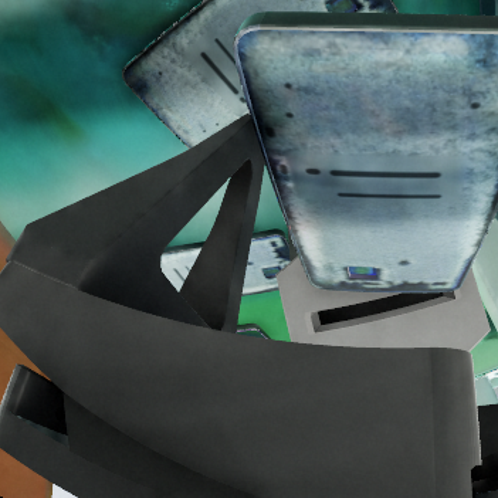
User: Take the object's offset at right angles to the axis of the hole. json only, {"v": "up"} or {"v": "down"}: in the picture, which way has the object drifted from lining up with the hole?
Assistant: {"v": "up"}

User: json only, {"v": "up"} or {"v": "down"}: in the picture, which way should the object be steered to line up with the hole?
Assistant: {"v": "down"}

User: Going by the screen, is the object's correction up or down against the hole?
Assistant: The correction is down on the screen.

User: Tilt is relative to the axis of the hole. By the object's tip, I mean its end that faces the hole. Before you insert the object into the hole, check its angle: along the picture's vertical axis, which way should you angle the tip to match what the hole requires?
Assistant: Up

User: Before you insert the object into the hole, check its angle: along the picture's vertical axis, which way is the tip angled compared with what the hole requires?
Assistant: Down

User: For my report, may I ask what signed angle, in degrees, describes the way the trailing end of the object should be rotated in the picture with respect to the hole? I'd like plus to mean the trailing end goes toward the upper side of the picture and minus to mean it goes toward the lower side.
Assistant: -22°

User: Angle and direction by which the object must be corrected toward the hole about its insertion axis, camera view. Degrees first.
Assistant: 16° counterclockwise

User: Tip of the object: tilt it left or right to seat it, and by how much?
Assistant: Left by 2°
